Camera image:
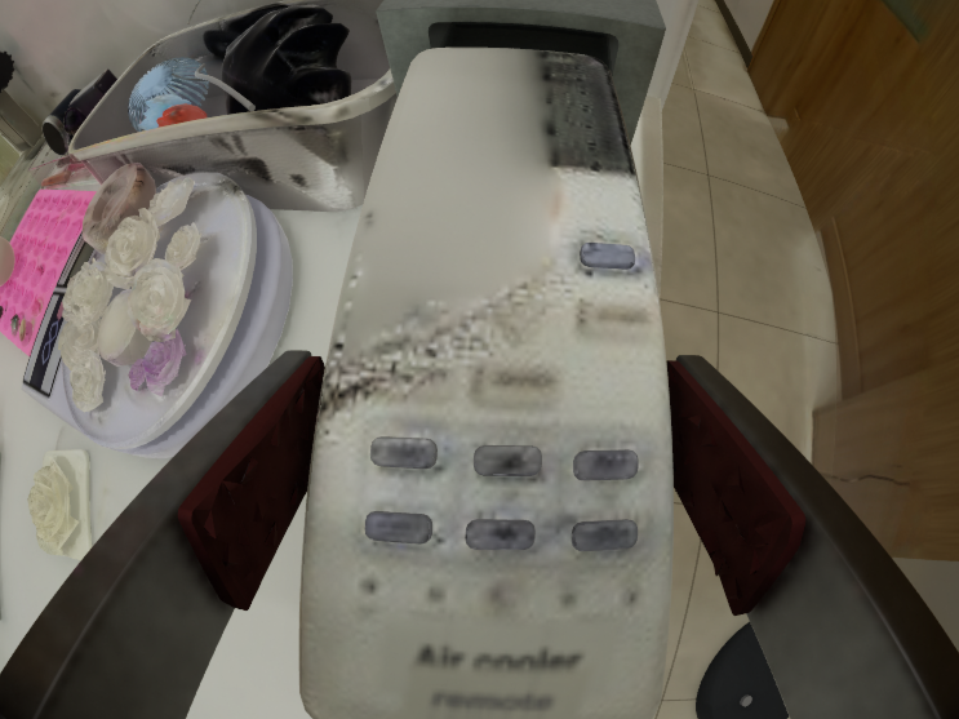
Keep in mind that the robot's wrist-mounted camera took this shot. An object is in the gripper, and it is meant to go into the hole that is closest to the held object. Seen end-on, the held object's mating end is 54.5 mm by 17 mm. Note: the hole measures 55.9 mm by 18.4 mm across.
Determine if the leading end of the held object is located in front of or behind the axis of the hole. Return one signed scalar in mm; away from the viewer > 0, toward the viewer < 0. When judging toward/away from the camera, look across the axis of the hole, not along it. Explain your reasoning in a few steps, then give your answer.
Leading end at (510, 68), hole at (522, 49)
Gap along the axis ≈ 9.5 mm
Pushed straight in, it lands at (514, 52)
Its miss has a component of 5.2 px away from the viewer
Scale that way ≈ 2.63 px/mm
Offset = 5.2 / 2.63 = 2.0 mm
Final answer: 2.0
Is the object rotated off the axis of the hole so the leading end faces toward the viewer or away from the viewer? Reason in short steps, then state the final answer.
Leading end at (510, 68)
50 mm back along its center line: (506, 190)
If it were straight, that would be at (485, 194)
The difference has a component of 6.6 px toward the viewer
At about 2.91 px/mm, that's 6.6 / 2.91 = 2.3 mm
Its rear end leans asin(2.3 / 50) = 3° that way, so its leading end points away from the viewer
Final answer: Away
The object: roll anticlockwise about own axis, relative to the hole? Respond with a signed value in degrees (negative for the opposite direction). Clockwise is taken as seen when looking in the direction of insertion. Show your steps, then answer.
Across its leading end, its midline runs from (427, 68) to (593, 76)
Matched to the hole, that would run from (427, 70) to (593, 73)
So it's rolled about 2° clockwise
Final answer: -2
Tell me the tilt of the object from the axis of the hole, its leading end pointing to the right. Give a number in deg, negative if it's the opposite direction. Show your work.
Leading end at (510, 68)
50 mm back along its center line: (506, 190)
If it were straight, that would be at (485, 194)
The difference has a component of 19.7 px to the right
At about 4.7 px/mm, that's 19.7 / 4.7 = 4.2 mm
Its rear end leans asin(4.2 / 50) = 5° that way, so its leading end points to the left
Final answer: -5
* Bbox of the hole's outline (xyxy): [426, 22, 621, 83]
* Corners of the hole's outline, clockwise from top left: (426, 22), (621, 35), (610, 83), (434, 69)
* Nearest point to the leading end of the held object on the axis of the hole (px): (519, 64)
